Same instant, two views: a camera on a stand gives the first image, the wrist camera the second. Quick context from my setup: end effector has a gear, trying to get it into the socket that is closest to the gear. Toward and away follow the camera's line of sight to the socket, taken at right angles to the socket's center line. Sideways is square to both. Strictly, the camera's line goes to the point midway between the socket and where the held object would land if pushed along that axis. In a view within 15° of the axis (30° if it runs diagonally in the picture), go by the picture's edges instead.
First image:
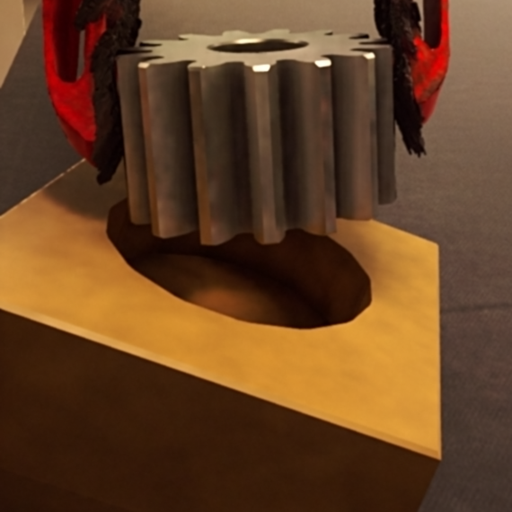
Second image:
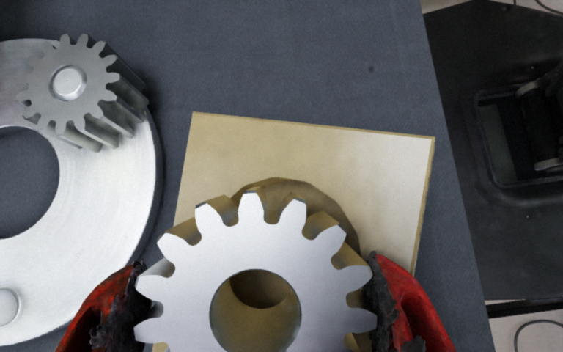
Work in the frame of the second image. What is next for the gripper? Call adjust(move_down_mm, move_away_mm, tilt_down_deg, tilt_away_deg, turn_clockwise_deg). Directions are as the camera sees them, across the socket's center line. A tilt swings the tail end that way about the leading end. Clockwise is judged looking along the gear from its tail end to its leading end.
adjust(-1.8, -1.2, -12, 19, 0)
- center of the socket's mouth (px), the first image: [245, 251]
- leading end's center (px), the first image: [266, 199]
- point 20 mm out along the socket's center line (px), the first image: [287, 140]
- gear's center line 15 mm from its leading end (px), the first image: [261, 109]
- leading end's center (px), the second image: [261, 276]
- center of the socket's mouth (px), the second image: [277, 262]
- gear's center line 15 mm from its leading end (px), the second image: [258, 296]
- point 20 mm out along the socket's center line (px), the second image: [241, 275]
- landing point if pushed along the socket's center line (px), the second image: [275, 270]
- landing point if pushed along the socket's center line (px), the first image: [248, 246]
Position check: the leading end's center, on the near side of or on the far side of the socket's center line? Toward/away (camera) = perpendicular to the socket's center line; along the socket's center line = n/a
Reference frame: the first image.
far side
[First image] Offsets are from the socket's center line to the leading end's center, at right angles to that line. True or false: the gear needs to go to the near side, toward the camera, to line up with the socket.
True
